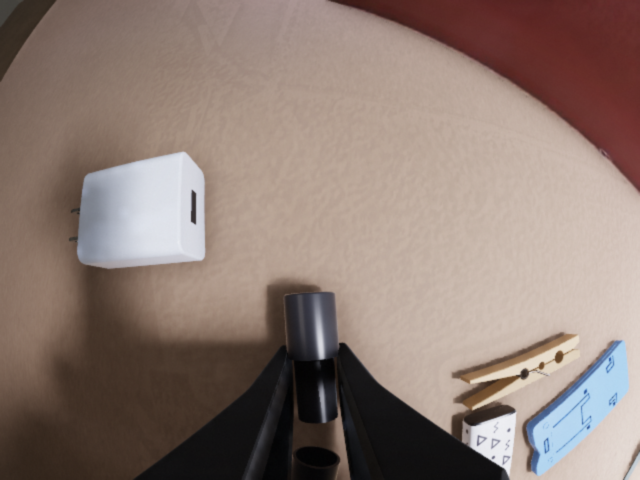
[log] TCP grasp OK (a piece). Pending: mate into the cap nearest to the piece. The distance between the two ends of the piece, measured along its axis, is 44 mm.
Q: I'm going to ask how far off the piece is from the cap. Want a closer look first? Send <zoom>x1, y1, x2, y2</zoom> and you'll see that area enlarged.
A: <zoom>190, 220, 450, 480</zoom>
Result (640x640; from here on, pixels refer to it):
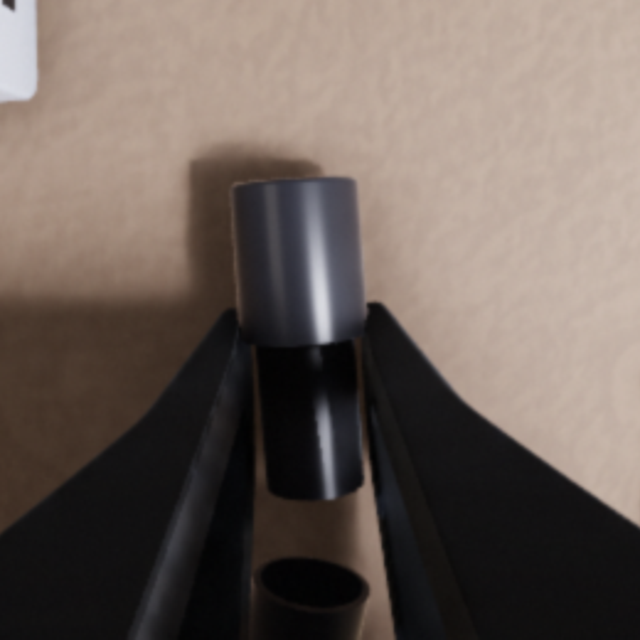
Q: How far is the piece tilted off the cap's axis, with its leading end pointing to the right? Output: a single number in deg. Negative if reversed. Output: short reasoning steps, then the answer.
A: Leading end at [315, 483]
30 mm back along its center line: [300, 279]
If it were straight, that would be at [348, 281]
The difference has a component of 48.2 px to the left
At about 7.35 px/mm, that's 48.2 / 7.35 = 6.6 mm
Its back end leans asin(6.6 / 30) = 13° that way, so its leading end points to the right
=> 13
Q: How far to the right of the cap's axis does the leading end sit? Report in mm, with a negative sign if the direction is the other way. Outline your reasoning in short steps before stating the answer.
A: Leading end at [315, 483], cap at [311, 581]
Gap along the axis ≈ 18.1 mm
Pushed straight in, it lands at [297, 588]
Its miss has a component of 13.3 px to the left
Scale that way ≈ 6.81 px/mm
Offset = 13.3 / 6.81 = 2.0 mm
=> -2.0
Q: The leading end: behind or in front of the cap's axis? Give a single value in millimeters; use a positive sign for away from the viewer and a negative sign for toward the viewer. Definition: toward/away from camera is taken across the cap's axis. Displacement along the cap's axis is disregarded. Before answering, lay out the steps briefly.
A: Leading end at [315, 483], cap at [311, 581]
Gap along the axis ≈ 18.1 mm
Pushed straight in, it lands at [297, 588]
Its miss has a component of 8.6 px toward the viewer
Scale that way ≈ 3.16 px/mm
Offset = 8.6 / 3.16 = 2.7 mm
=> -2.7
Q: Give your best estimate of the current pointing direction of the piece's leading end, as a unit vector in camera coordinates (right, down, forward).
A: [0.07, 0.97, -0.22]
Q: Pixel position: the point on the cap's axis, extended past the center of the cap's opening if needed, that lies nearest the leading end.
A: [330, 479]
